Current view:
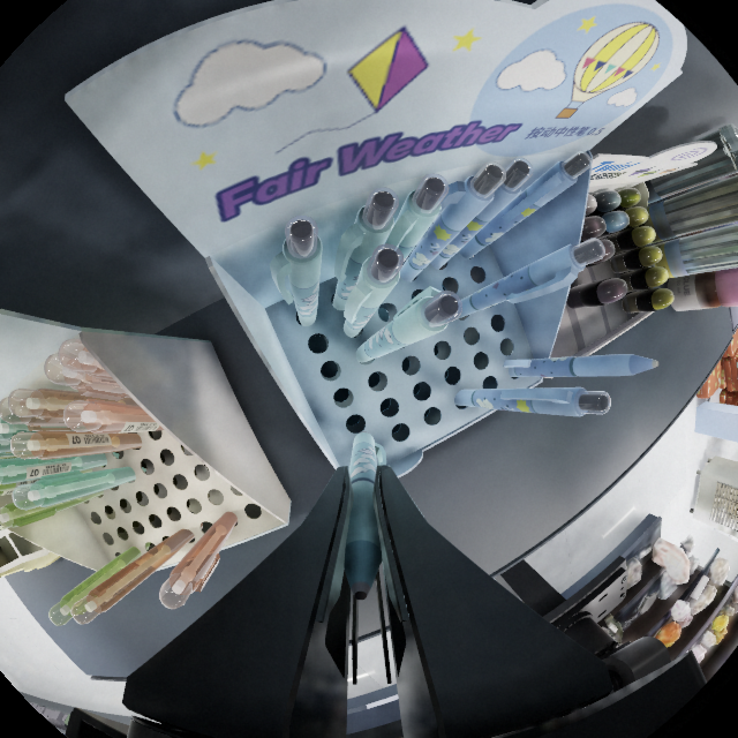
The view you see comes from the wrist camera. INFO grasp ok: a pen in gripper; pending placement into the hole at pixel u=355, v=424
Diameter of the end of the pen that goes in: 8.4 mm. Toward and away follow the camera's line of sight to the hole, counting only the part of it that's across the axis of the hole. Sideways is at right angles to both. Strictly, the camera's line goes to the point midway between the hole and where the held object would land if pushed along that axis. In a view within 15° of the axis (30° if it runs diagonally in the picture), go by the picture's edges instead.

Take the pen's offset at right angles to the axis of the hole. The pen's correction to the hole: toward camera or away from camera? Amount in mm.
Toward camera, 9 mm.
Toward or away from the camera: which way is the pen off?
Away from the camera
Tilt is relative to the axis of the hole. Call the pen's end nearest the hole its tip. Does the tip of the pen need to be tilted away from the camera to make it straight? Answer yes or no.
no
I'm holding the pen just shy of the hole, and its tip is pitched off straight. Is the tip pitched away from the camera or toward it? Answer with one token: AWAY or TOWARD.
AWAY
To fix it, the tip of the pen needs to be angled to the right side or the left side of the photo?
It needs to be angled to the left side.
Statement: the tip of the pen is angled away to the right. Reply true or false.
true
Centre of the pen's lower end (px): [364, 437]
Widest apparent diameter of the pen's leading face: 14 px
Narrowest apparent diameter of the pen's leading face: 14 px
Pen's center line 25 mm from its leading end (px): [363, 447]
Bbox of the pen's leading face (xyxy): [357, 430, 371, 444]
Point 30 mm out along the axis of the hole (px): [362, 437]
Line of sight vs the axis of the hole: 14 degrees
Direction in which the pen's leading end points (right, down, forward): [-0.01, 0.00, 1.00]
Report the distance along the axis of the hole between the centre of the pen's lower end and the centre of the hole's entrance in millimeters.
Unclear when looking along the axis: probably 0 to 6 mm. A side view would settle it.
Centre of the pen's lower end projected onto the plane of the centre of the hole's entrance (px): [363, 436]
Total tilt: 9 degrees
